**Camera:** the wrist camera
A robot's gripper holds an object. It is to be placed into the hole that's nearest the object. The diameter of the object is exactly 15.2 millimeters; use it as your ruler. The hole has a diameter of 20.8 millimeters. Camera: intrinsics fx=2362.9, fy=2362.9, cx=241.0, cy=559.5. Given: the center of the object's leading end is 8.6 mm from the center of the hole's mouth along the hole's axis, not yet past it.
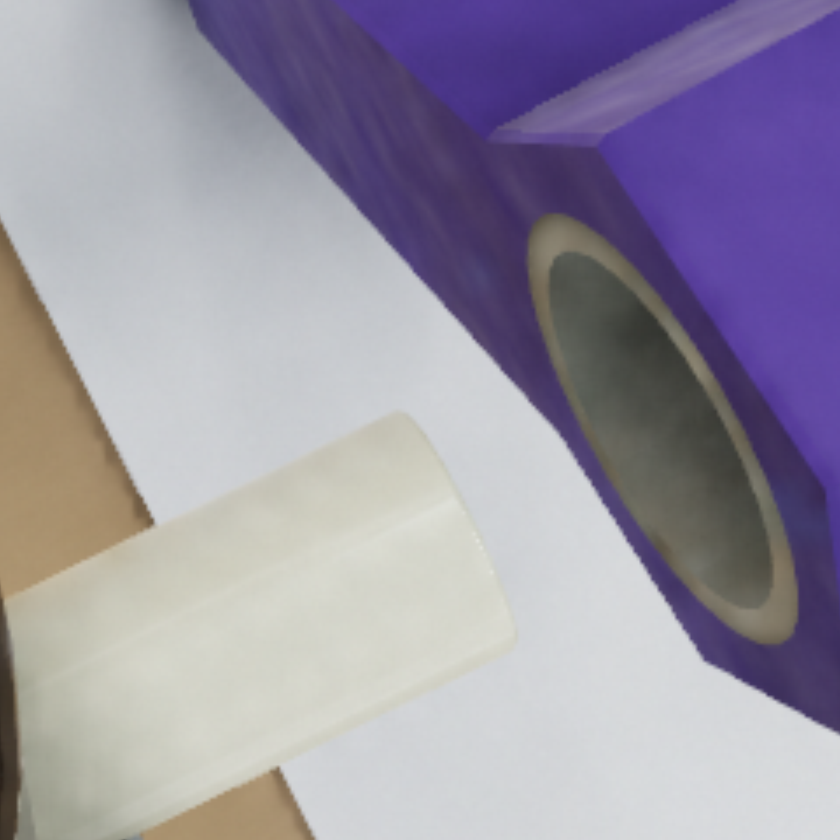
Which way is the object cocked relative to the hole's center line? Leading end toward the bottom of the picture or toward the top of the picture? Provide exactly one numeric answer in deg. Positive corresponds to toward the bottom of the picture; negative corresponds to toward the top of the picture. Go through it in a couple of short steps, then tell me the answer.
Leading end at [458, 527]
20 mm back along its center line: [142, 681]
If it were straight, that would be at [151, 698]
The difference has a component of 19.1 px toward the top of the picture
At about 17.77 px/mm, that's 19.1 / 17.77 = 1.1 mm
Its rear end leans asin(1.1 / 20) = 3° that way, so its leading end points toward the bottom of the picture
Answer: 3
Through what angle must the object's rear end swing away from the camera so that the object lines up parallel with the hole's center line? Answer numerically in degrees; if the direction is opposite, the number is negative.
-4
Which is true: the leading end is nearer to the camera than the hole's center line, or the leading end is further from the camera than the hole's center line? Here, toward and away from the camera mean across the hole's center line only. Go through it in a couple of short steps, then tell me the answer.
Leading end at [458, 527], hole at [655, 432]
Gap along the axis ≈ 8.6 mm
Pushed straight in, it lands at [587, 456]
Its miss has a component of 71.2 px further from the camera
Scale that way ≈ 5.03 px/mm
Offset = 71.2 / 5.03 = 14.2 mm
Answer: further
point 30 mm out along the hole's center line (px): [144, 716]
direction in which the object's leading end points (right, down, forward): [0.90, -0.44, 0.04]
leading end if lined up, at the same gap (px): [512, 511]
